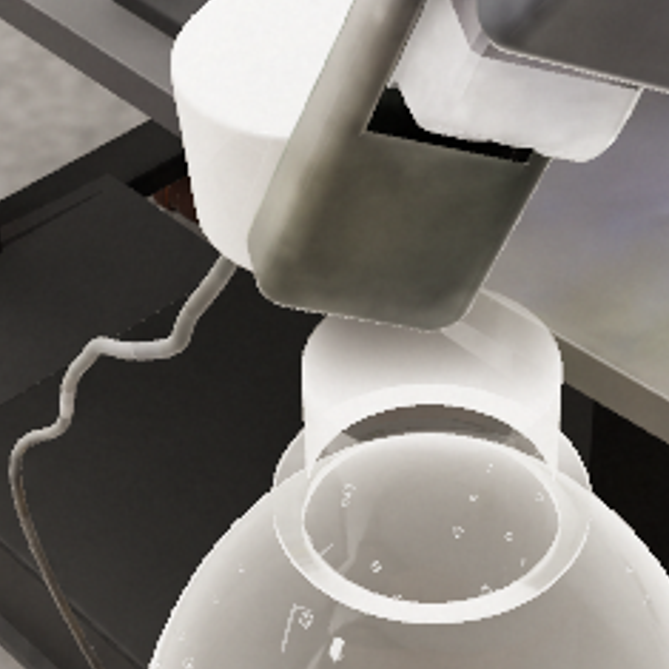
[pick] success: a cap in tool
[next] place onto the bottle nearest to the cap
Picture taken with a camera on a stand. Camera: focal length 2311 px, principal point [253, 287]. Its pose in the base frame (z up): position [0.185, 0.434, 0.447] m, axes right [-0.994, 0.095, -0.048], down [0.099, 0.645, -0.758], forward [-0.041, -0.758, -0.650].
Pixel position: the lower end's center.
[342, 185]
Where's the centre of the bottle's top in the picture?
[430, 489]
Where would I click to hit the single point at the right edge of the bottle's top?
[592, 487]
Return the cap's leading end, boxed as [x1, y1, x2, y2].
[196, 95, 491, 284]
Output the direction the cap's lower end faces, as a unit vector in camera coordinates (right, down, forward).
[0.13, 0.75, 0.65]
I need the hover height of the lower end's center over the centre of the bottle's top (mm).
30
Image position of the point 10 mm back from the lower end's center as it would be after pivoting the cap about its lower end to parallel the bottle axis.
[340, 104]
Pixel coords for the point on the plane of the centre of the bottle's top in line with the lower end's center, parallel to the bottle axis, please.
[349, 404]
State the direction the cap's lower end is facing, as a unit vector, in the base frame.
[-0.08, 0.00, -1.00]
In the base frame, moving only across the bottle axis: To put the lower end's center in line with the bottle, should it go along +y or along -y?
+y
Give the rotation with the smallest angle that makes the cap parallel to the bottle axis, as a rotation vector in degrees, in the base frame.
[0, -5, 0]
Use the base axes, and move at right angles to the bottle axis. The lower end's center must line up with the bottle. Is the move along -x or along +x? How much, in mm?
7 mm -x
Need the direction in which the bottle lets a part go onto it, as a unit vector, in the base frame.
[0.00, 0.00, -1.00]
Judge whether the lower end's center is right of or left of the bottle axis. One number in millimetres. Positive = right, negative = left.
-9
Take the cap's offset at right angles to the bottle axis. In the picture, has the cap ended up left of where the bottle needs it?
Yes
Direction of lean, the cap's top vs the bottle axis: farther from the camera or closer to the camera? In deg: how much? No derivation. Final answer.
0.8° closer
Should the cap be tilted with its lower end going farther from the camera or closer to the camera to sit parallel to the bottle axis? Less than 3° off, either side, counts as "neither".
neither
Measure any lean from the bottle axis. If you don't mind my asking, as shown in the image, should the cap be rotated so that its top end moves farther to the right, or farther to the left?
Its top end should move 4.5° farther to the right.
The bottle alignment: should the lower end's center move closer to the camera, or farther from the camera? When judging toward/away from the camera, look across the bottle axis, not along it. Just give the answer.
closer
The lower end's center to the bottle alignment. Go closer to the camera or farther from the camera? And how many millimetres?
13 mm closer
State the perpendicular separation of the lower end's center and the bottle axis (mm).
15
